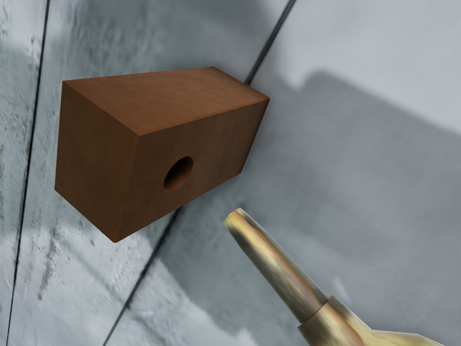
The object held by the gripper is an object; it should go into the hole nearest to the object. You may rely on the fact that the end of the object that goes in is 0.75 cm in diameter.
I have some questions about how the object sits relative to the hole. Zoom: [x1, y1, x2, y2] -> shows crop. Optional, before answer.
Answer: [100, 100, 330, 330]
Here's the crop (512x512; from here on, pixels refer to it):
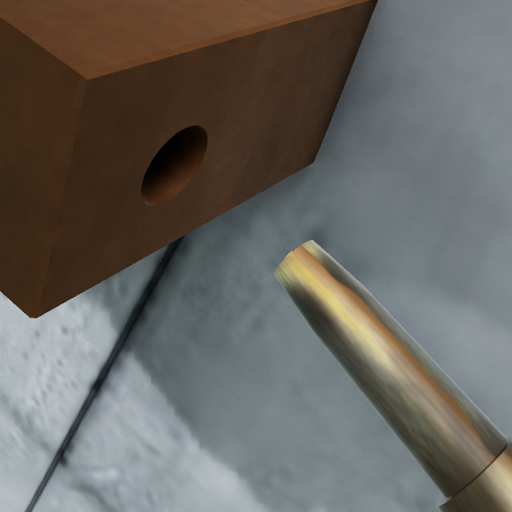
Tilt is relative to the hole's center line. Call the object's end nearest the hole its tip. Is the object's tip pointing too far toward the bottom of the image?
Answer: No
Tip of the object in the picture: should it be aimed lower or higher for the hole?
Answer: lower
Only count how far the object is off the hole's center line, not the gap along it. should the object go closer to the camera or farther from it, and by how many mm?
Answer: closer to the camera, 7.1 mm
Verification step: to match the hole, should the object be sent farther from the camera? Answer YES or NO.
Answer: NO
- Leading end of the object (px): [289, 252]
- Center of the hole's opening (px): [175, 166]
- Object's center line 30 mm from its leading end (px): [485, 482]
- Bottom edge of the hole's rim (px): [146, 204]
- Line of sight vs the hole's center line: 63 degrees
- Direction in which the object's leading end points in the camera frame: [-0.64, -0.71, 0.31]
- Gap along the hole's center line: 13.7 mm
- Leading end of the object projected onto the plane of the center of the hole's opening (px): [196, 184]
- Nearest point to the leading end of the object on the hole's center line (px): [274, 238]
